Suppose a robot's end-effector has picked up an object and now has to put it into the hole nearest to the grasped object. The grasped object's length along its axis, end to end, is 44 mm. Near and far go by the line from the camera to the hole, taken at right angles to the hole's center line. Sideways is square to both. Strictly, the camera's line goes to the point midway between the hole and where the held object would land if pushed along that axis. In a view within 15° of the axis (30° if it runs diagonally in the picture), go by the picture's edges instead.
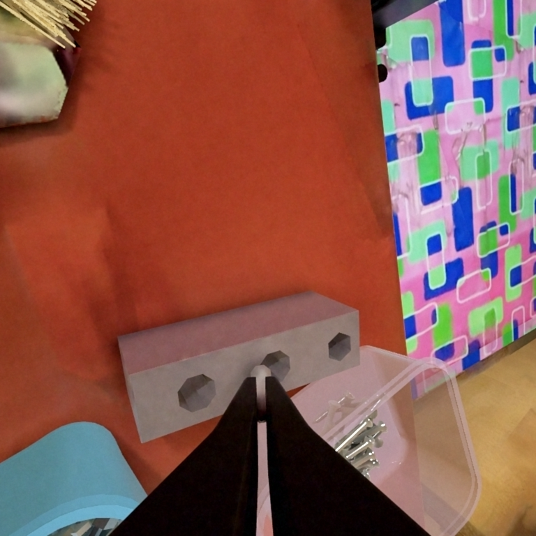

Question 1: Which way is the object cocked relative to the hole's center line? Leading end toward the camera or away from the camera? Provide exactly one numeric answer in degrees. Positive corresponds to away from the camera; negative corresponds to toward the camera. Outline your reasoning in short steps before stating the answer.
Leading end at (261, 374)
30 mm back along its center line: (261, 401)
If it were straight, that would be at (304, 416)
The difference has a component of 34.1 px toward the camera
At about 2.58 px/mm, that's 34.1 / 2.58 = 13.2 mm
Its rear end leans asin(13.2 / 30) = 26° that way, so its leading end points away from the camera
Answer: 26
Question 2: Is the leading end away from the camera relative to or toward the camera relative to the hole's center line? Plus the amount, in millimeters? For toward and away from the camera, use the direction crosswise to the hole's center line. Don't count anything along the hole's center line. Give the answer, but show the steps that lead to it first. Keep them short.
Leading end at (261, 374), hole at (274, 368)
Gap along the axis ≈ 2.7 mm
Pushed straight in, it lands at (257, 371)
Its miss has a component of 10.5 px toward the camera
Scale that way ≈ 2.12 px/mm
Offset = 10.5 / 2.12 = 5.0 mm
Answer: toward, 5.0 mm
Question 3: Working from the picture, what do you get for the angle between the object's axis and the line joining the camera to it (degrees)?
15°
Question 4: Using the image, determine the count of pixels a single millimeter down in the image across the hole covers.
2.6
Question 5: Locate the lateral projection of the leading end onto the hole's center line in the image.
(278, 370)
